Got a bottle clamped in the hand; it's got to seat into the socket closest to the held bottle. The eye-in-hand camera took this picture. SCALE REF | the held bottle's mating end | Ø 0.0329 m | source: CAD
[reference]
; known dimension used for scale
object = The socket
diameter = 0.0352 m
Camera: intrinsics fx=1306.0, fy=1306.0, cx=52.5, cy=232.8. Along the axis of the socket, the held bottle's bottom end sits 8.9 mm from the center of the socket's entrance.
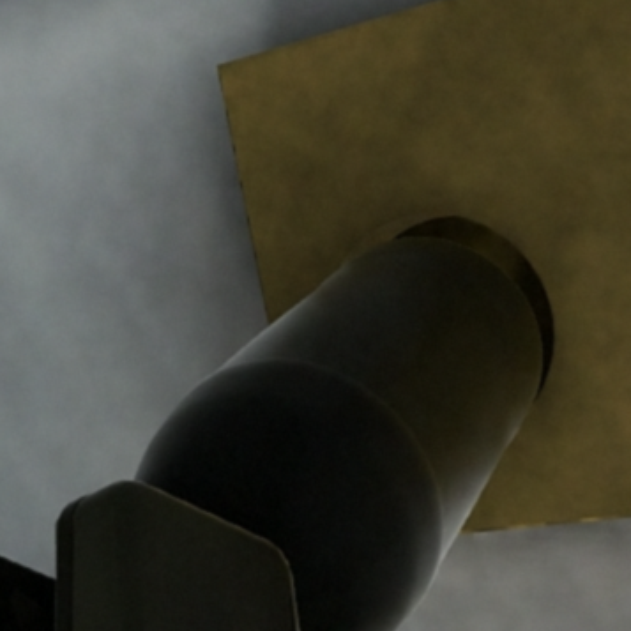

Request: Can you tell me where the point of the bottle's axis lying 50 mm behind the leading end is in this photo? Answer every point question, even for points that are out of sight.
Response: (314,478)
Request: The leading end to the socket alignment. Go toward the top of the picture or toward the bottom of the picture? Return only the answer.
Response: up
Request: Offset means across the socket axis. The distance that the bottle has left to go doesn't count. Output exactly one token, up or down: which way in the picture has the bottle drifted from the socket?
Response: down
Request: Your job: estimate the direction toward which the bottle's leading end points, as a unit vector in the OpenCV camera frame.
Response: [0.50, -0.24, 0.83]
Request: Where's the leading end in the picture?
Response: (429,342)
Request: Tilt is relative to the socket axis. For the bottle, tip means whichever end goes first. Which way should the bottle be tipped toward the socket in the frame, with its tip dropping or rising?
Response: dropping
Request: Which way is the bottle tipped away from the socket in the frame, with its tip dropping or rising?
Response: rising
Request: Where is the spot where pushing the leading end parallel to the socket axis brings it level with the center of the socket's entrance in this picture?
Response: (443,338)
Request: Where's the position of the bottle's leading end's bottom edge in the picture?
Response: (436,446)
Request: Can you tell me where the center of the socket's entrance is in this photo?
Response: (433,330)
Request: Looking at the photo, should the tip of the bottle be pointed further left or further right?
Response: It should be pointed further left.
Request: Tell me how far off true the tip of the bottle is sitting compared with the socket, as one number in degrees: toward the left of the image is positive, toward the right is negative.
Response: -2°
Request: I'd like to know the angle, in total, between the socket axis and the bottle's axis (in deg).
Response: 14°
